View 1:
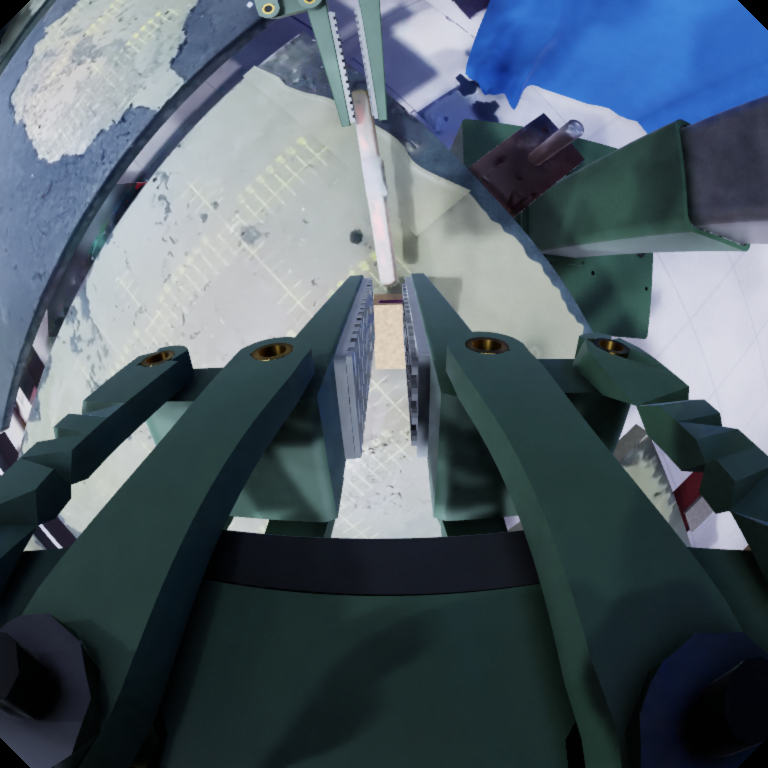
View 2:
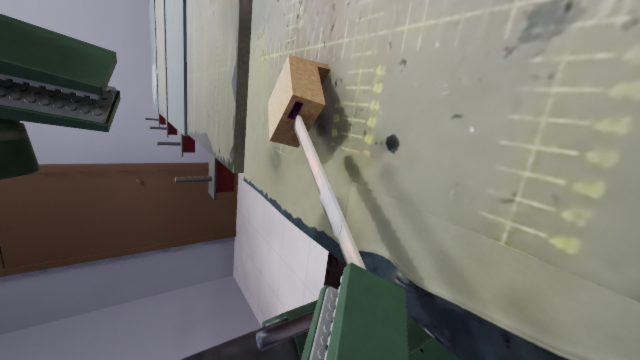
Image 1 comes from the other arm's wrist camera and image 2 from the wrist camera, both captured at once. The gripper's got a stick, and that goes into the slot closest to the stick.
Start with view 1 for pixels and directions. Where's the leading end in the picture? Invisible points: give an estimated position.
[390, 286]

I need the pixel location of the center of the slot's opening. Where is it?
[391, 301]

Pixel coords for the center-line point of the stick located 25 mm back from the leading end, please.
[384, 245]

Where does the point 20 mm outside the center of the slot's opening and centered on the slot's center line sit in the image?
[390, 269]

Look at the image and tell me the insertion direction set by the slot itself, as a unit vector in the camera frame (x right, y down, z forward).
[0.04, 0.86, 0.52]

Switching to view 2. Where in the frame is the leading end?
[296, 120]

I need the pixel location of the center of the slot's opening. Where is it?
[295, 110]

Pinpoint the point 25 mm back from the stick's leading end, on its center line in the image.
[307, 148]

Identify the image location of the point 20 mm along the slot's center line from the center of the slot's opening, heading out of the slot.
[297, 133]

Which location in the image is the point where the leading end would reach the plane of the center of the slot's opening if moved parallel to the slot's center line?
[295, 110]

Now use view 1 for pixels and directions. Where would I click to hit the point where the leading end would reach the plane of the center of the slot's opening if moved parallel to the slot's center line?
[390, 301]

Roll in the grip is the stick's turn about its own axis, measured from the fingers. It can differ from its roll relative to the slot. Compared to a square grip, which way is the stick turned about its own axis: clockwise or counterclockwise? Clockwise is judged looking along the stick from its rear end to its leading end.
Counterclockwise

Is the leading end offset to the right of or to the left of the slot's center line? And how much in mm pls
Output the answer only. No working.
0 mm

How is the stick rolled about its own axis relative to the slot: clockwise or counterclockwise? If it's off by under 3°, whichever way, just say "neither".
Counterclockwise

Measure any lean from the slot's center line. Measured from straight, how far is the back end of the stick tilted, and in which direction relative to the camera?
9°, away from the camera

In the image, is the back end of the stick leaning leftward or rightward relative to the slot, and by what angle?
Leftward, 6°

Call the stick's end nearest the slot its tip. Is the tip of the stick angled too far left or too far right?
Too far right
